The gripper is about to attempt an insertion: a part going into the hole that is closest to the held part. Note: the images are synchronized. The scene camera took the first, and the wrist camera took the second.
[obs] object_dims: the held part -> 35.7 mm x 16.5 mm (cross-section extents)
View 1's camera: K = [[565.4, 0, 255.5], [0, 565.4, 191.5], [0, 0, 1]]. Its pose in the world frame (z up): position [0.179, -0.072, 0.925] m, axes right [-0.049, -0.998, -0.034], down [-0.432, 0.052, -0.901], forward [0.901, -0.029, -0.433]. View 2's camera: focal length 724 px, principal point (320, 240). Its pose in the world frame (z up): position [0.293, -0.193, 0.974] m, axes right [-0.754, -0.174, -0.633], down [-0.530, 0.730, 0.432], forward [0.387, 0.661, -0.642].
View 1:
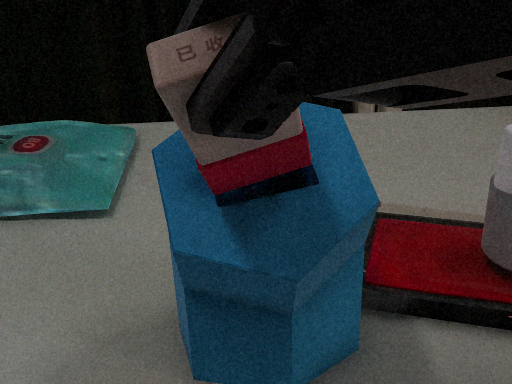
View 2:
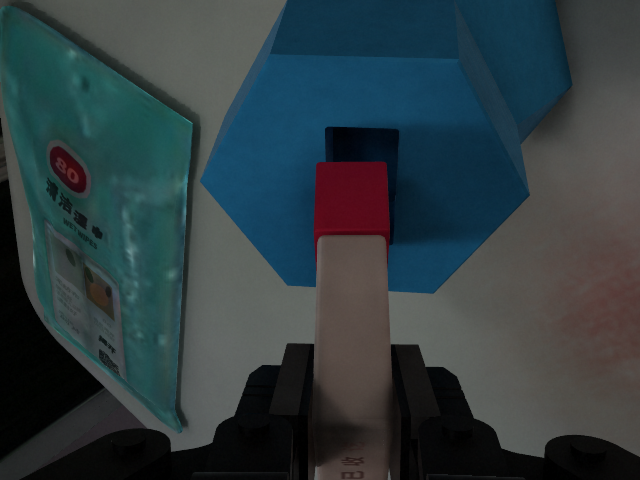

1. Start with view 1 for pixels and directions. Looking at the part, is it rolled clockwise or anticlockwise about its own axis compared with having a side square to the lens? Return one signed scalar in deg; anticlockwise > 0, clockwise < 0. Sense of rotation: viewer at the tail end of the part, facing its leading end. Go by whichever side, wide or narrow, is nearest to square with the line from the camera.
-3

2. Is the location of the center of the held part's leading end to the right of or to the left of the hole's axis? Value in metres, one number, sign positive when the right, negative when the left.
-0.0021

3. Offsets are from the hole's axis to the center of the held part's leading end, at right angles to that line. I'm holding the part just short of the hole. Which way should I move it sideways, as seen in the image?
Right.

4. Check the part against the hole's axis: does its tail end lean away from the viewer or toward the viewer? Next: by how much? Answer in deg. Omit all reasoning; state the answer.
toward, 7°

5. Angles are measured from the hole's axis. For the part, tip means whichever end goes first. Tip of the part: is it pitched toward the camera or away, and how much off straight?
Away, 7°

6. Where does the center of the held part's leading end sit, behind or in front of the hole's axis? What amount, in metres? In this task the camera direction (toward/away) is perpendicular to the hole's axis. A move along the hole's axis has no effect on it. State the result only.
behind, 0.0016 m

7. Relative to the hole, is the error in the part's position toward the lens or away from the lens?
Away from the lens

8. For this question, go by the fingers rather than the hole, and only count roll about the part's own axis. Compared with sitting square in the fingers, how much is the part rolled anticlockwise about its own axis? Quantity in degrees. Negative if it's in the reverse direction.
+1
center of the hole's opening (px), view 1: (262, 174)
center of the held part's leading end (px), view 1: (256, 160)
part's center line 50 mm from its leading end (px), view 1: (226, 78)
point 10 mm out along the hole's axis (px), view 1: (262, 159)
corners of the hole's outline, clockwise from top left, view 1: (206, 165), (304, 143), (319, 183), (217, 207)
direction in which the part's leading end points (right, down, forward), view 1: [0.16, 0.39, 0.91]
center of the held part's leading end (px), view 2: (351, 210)
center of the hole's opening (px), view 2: (361, 189)
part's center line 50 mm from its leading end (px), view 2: (352, 392)
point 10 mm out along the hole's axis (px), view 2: (358, 214)
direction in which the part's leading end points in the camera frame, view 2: [0.02, -0.79, 0.62]
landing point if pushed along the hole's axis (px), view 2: (353, 194)
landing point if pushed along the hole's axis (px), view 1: (256, 170)

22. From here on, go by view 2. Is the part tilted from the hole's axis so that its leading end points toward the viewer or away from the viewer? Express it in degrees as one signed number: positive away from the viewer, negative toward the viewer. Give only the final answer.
-11

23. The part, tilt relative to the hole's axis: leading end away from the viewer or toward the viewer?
toward
